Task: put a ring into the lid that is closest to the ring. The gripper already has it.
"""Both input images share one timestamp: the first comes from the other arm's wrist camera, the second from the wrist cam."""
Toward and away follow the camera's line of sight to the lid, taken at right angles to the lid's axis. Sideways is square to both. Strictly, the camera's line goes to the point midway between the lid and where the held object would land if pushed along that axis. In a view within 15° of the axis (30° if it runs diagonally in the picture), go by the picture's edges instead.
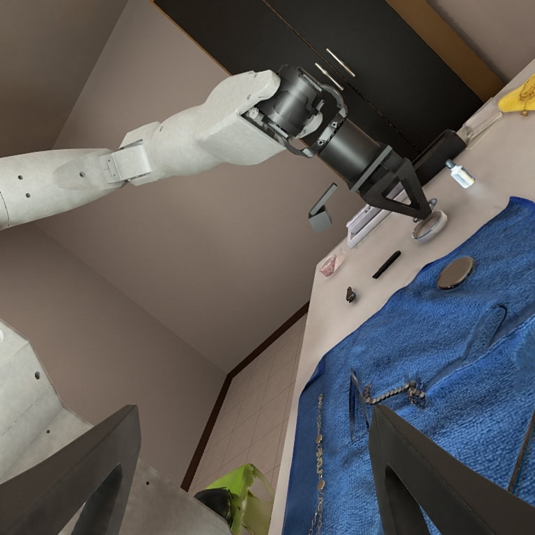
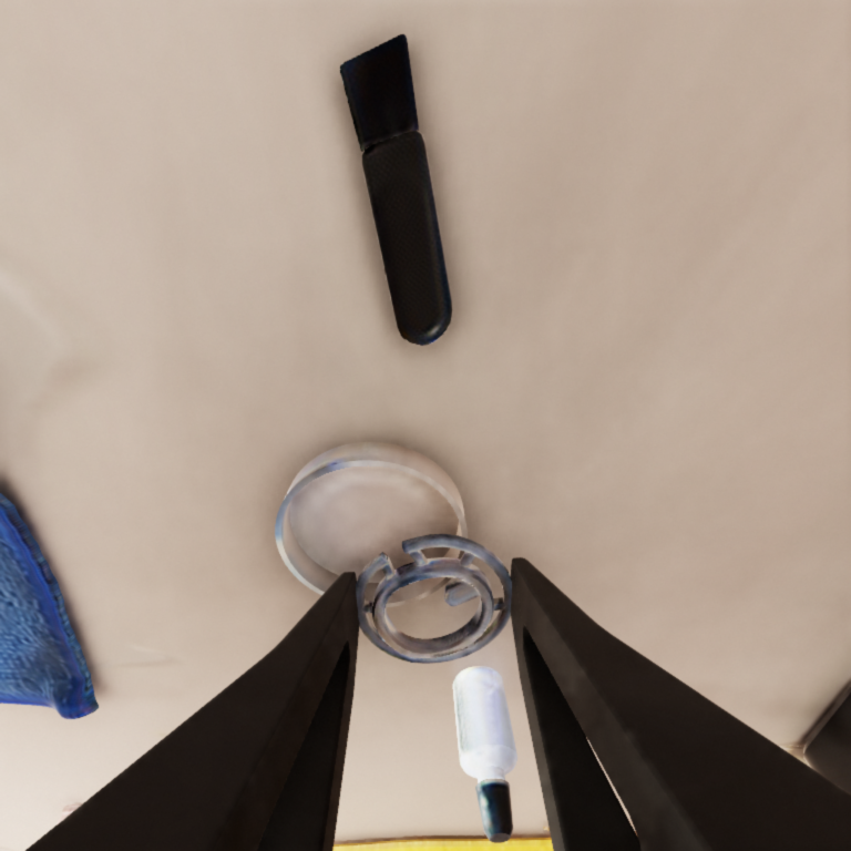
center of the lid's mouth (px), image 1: (426, 224)
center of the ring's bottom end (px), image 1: (425, 211)
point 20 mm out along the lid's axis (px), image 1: (415, 214)
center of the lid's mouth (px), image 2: (372, 541)
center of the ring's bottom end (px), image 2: (430, 598)
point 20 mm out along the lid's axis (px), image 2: (362, 607)
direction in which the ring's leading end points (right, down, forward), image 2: [-0.01, -0.41, 0.91]
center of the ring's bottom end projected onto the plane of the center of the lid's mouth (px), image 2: (430, 571)
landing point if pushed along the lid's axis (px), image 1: (430, 215)

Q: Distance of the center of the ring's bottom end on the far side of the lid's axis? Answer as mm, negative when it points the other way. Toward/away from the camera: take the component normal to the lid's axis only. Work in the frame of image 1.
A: 14.3

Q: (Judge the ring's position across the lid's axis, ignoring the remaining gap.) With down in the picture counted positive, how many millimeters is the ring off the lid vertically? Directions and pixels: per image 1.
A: -10.7 mm

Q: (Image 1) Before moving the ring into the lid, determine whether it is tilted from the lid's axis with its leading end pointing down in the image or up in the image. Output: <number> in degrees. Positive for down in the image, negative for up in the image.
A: -3.8

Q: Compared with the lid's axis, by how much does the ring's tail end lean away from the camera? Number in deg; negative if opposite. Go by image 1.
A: 0.3

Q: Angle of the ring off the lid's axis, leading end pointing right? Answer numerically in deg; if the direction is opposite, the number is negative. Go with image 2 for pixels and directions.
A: 0.0

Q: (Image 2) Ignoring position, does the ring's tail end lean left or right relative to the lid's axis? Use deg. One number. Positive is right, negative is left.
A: 0.0
